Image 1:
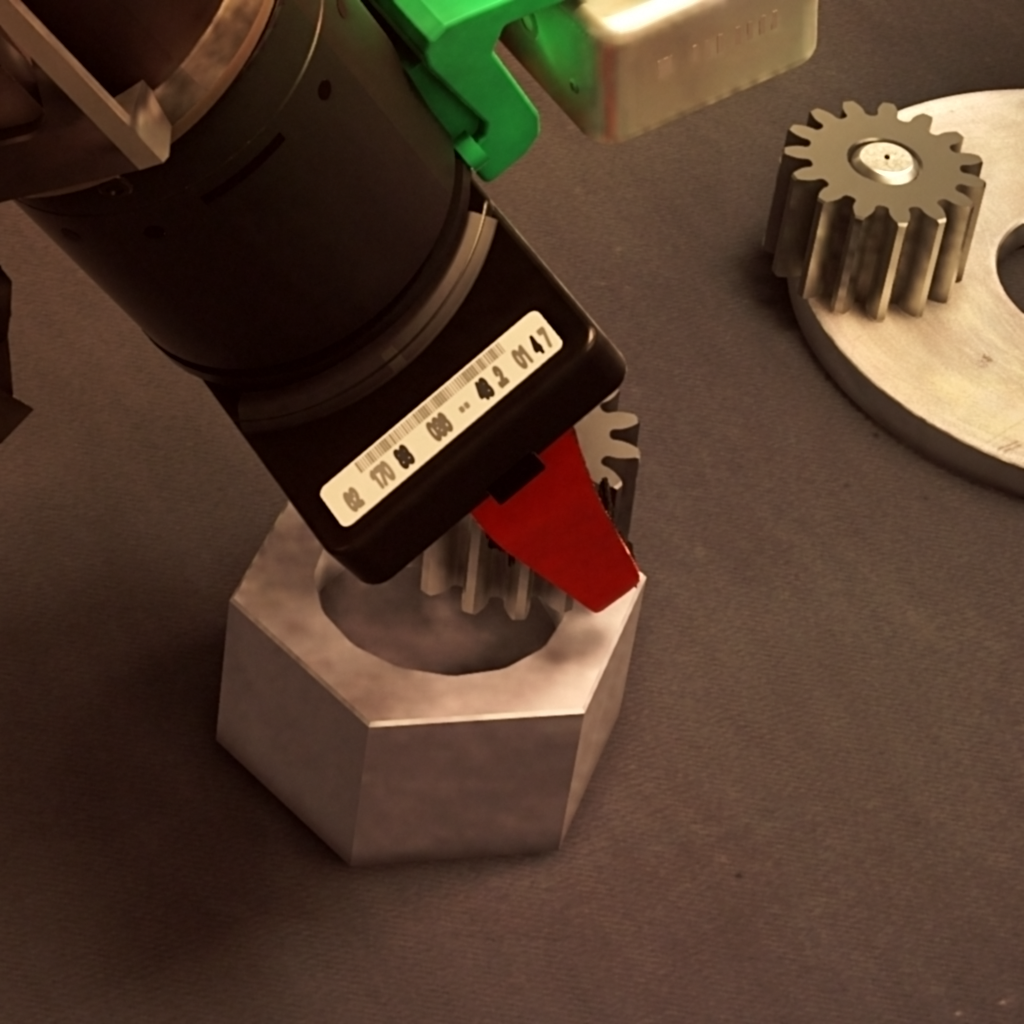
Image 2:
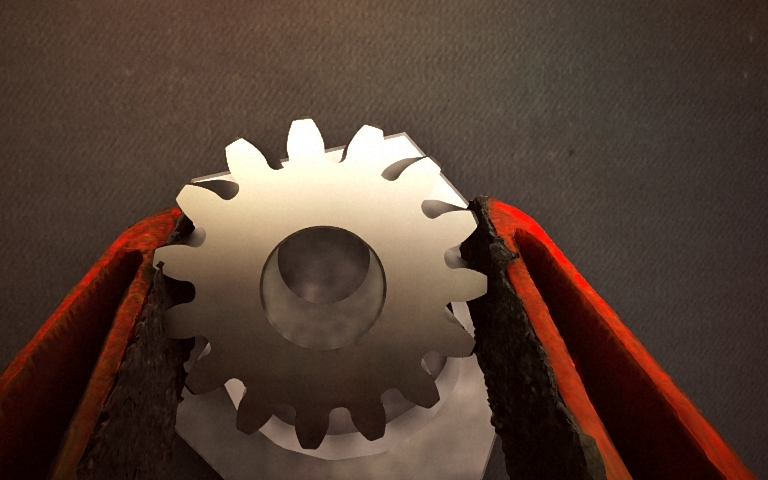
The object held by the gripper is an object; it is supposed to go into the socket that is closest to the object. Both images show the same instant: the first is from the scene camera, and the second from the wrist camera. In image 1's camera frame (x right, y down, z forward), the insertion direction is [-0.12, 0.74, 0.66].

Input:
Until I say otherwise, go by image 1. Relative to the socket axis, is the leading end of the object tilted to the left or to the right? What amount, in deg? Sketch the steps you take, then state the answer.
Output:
Leading end at (506, 534)
10 mm back along its center line: (511, 493)
If it were straight, that would be at (513, 492)
The difference has a component of 2.1 px to the left
At about 5.77 px/mm, that's 2.1 / 5.77 = 0.4 mm
Its rear end leans asin(0.4 / 10) = 2° that way, so its leading end points to the right
So: Right, 2°
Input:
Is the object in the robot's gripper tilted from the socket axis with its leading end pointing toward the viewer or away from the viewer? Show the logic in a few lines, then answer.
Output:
If it were straight, the object would be seen about 48° from end-on
It's seen about 46° from end-on
Its rear end leans 48 - 46 = 2° toward the viewer, so its leading end points away from the viewer
So: Away
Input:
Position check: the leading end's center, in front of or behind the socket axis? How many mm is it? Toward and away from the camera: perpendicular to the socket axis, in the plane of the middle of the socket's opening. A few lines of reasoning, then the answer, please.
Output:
Image 1: leading end at (506, 534), socket at (440, 586)
Image 2: leading end at (324, 258), socket at (341, 336)
Let g be the gap along the axis, d the offset away from image 1's camera, and s the offset to the right in image 1
s ≈ 10.0 mm
In image 1 it looks 10.6 mm out along the axis: 0.74 g + 0.68 d - 0.01 s = 10.6
In image 2 it looks -12.9 mm out along the axis: 0.22 g - 0.6 d - 0.77 s = -12.9
Solving: g = 4.9 mm, d = 10.4 mm
So: Behind, 10.4 mm
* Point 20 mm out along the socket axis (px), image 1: (453, 500)
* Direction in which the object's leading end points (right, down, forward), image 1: [-0.08, 0.72, 0.69]
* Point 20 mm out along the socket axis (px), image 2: (343, 367)
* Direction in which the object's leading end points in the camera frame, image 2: [-0.09, -0.12, 0.99]
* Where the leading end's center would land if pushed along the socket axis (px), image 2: (324, 255)
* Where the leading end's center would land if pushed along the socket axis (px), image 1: (503, 555)
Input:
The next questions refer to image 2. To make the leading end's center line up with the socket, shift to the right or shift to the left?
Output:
Right
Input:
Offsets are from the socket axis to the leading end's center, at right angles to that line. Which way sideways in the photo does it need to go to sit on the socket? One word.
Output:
right
